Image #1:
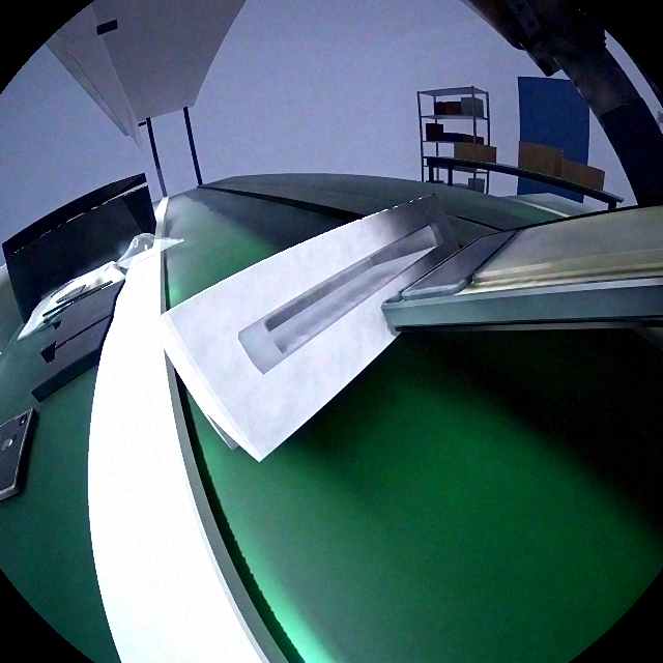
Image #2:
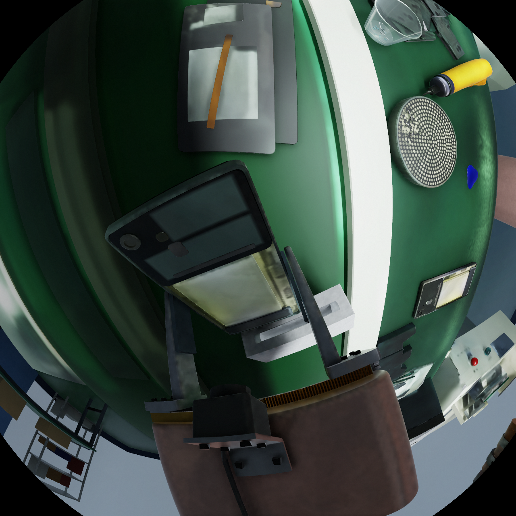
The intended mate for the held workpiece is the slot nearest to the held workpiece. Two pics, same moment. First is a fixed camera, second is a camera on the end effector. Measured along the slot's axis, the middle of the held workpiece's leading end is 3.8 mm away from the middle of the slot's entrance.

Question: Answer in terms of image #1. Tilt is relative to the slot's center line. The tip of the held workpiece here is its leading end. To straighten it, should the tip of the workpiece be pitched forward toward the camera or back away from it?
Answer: The tip should be pitched forward toward the camera.
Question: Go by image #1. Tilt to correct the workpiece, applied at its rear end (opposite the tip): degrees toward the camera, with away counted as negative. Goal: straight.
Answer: -5.0°
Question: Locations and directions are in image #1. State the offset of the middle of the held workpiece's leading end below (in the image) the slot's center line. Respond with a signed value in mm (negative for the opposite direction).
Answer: 6.3
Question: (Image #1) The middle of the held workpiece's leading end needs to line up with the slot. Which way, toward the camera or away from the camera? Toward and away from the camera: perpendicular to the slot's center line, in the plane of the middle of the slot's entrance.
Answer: Toward
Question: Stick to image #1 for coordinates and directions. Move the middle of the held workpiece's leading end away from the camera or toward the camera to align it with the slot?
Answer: Toward
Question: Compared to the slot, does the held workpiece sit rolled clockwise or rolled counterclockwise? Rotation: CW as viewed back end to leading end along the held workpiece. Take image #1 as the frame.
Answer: Clockwise
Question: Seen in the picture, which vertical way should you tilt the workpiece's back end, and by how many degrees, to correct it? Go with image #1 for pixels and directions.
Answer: Up, 1.8°
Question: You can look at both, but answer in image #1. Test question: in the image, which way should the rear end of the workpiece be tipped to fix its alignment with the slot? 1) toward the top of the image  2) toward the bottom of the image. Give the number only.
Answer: 1
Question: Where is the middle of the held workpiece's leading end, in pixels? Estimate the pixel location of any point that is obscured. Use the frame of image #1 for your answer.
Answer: (444, 272)
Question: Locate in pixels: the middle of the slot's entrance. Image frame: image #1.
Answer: (379, 269)
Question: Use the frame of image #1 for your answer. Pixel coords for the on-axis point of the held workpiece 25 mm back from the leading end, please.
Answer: (506, 260)
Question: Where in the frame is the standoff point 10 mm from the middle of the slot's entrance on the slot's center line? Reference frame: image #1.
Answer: (406, 261)
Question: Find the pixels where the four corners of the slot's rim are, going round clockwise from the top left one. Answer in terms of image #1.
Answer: (262, 321), (429, 225), (438, 245), (282, 357)
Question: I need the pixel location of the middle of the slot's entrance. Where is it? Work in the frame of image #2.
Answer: (295, 323)
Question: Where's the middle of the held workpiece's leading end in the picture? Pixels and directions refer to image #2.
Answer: (264, 321)
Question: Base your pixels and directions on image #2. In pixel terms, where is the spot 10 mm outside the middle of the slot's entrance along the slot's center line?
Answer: (293, 321)
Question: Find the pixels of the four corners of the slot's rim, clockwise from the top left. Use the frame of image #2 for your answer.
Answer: (259, 333), (330, 303), (334, 311), (261, 341)
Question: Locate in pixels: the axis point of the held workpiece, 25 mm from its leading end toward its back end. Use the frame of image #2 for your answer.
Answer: (257, 313)
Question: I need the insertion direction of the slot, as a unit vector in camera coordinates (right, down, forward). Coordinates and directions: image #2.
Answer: [0.38, 0.51, 0.77]
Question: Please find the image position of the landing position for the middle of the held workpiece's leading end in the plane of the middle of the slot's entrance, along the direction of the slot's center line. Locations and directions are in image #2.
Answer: (266, 322)
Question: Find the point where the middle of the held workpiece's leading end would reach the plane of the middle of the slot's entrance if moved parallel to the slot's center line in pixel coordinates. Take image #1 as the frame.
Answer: (436, 274)
